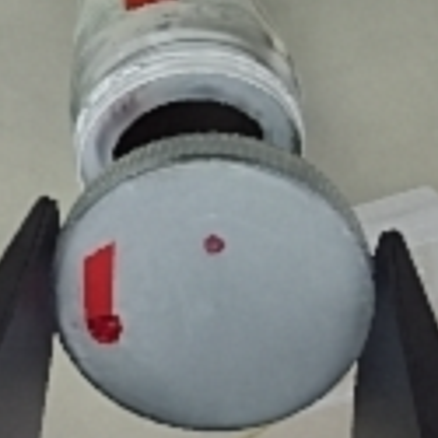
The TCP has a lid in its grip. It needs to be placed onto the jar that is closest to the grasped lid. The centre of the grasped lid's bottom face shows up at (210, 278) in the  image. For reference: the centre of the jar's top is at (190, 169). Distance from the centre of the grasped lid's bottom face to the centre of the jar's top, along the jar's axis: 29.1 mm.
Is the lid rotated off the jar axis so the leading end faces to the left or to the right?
Right
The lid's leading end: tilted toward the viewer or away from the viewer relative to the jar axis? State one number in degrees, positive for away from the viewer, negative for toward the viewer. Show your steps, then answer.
If it were straight, the lid would be seen about 49° from end-on
It's seen about 31° from end-on
Its tail end leans 49 - 31 = 18° toward the viewer, so its leading end points away from the viewer
=> 18
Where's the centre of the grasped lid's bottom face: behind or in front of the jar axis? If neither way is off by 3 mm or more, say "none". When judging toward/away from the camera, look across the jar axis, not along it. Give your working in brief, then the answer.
Leading end at (210, 278), jar at (190, 169)
Gap along the axis ≈ 29.1 mm
Pushed straight on, it lands at (195, 169)
Its miss has a component of 1.1 px away from the viewer
Scale that way ≈ 3.92 px/mm
Offset = 1.1 / 3.92 = 0.3 mm
=> none
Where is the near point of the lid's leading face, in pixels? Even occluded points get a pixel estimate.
(196, 130)
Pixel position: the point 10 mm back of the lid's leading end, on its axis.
(208, 310)
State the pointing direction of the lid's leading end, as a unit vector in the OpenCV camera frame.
[0.09, -0.50, 0.86]
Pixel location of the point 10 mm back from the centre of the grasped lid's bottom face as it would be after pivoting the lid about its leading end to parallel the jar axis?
(217, 324)
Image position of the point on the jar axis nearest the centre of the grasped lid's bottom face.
(205, 278)
